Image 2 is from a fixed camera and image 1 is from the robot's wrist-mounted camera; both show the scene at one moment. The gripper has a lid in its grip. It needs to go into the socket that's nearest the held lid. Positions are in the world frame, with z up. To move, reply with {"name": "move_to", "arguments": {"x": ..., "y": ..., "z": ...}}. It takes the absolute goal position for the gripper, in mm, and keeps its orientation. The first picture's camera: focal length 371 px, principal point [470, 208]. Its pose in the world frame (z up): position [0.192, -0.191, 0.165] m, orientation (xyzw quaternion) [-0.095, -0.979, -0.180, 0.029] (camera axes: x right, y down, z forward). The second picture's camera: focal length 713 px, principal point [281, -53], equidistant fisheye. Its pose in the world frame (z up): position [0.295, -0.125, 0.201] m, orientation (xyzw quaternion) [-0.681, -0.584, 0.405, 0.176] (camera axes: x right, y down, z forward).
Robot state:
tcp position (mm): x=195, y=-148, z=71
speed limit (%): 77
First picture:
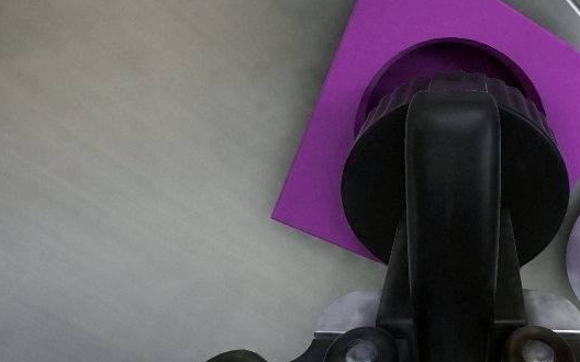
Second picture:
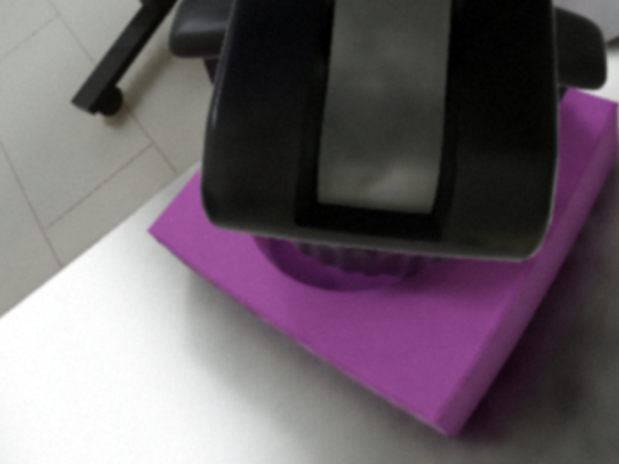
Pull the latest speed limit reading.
77%

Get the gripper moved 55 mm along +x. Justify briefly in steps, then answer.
Now at x=195, y=-148, z=71
Move by x=55, y=0, z=0
x: 195 + 55 = 250
y: -148 + 0 = -148
z: 71 + 0 = 71
Final answer: {"name": "move_to", "arguments": {"x": 250, "y": -148, "z": 71}}

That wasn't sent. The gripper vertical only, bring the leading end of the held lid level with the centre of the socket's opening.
{"name": "move_to", "arguments": {"x": 195, "y": -148, "z": 61}}
